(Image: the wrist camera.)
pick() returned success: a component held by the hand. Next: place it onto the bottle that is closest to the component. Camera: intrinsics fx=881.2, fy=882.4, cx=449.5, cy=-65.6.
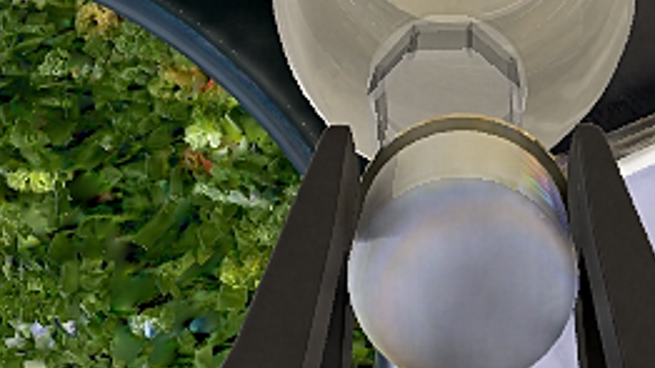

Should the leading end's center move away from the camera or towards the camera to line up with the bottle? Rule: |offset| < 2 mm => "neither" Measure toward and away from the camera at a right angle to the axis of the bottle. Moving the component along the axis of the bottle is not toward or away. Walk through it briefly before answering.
Leading end at x=463, y=220, bottle at x=445, y=123
Gap along the axis ≈ 9.0 mm
Pushed straight on, it lands at x=463, y=191
Its miss has a component of 67.0 px away from the camera
Scale that way ≈ 5.99 px/mm
Offset = 67.0 / 5.99 = 11.2 mm
Final answer: towards
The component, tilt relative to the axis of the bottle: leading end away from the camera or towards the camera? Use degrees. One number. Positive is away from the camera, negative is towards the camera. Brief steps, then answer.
If it were straight, the component would be seen about 29° from end-on
It's seen about 25° from end-on
Its tail end leans 29 - 25 = 4° towards the camera, so its leading end points away from the camera
Final answer: 4
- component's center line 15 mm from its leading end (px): x=462, y=272
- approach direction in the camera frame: [0.02, -0.19, 0.98]
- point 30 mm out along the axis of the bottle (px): x=438, y=223
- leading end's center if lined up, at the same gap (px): x=443, y=148
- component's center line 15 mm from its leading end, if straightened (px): x=463, y=279
